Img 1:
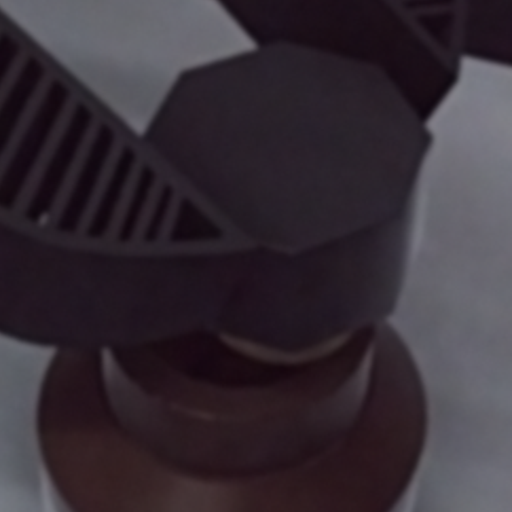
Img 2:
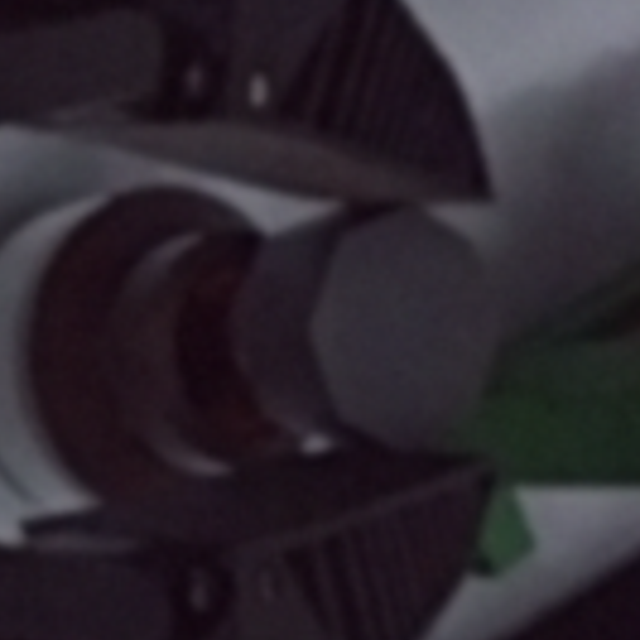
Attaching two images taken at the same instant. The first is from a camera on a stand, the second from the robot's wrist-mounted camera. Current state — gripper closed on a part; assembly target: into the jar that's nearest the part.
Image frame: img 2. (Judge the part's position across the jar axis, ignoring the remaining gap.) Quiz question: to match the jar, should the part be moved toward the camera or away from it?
Toward it
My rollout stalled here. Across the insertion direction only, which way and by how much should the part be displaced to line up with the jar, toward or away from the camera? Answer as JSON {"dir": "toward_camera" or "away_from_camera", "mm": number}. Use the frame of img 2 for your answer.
{"dir": "toward_camera", "mm": 5}
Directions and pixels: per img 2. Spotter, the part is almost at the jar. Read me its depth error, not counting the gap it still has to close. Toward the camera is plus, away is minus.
-5 mm
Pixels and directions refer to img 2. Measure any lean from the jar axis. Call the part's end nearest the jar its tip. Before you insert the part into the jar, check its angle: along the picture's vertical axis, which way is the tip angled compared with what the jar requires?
Up
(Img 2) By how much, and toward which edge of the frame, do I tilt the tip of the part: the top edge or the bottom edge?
4.0° toward the bottom edge
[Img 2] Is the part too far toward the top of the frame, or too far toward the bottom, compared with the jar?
Too far toward the top
